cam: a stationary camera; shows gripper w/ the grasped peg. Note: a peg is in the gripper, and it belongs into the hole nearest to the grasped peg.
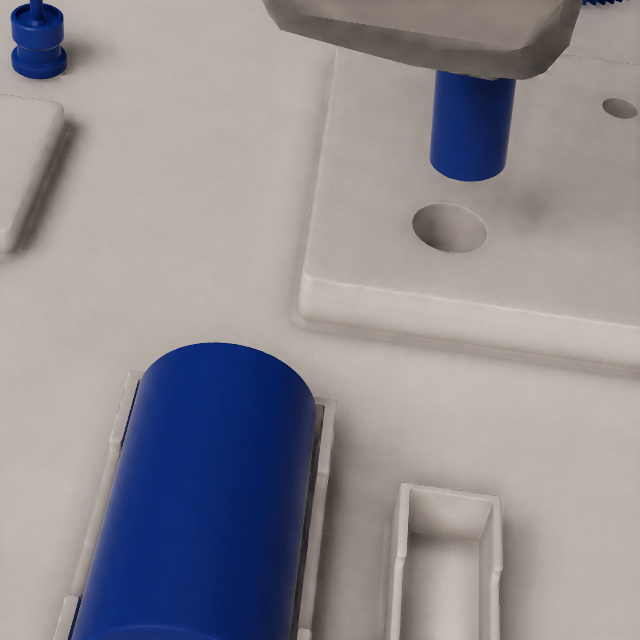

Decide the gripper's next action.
Tilt the peg's top 6.7° right, pivoting on its leading end. Move the peg 2.9 mm farther from the camera. Then guide it straight in.
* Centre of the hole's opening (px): (449, 227)
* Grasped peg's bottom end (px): (467, 160)
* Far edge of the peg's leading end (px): (472, 139)
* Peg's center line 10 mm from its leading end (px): (471, 120)
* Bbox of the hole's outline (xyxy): [412, 203, 486, 252]
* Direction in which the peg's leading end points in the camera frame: [0.00, 0.73, 0.68]
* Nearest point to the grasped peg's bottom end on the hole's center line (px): (468, 152)
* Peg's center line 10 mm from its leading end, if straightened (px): (477, 121)
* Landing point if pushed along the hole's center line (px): (448, 235)
